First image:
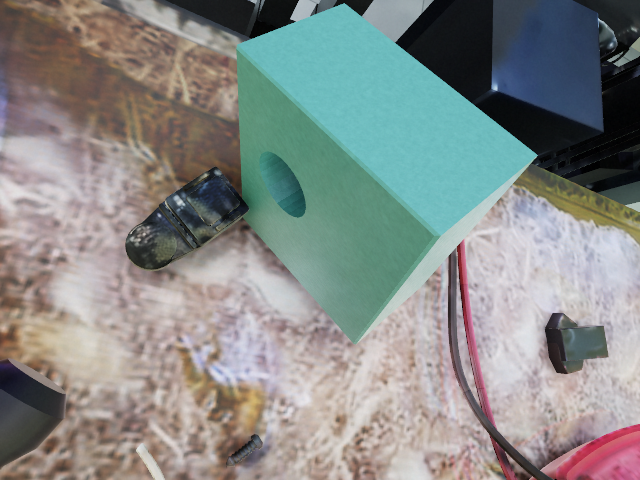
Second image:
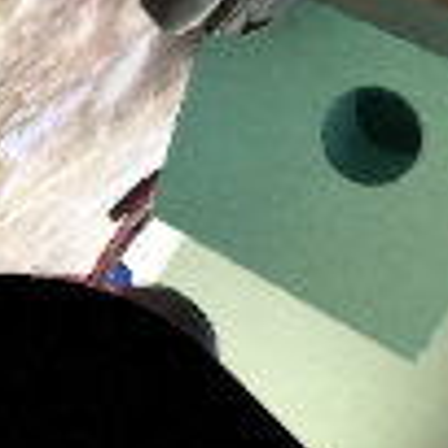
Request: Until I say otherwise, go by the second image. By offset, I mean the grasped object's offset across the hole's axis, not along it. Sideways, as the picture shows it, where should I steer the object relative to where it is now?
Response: Further right
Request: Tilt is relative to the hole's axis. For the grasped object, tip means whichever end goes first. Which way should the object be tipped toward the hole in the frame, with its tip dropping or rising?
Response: dropping
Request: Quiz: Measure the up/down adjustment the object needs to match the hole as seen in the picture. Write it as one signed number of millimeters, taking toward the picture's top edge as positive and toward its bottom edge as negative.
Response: +7.3 mm
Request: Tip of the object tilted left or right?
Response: Right
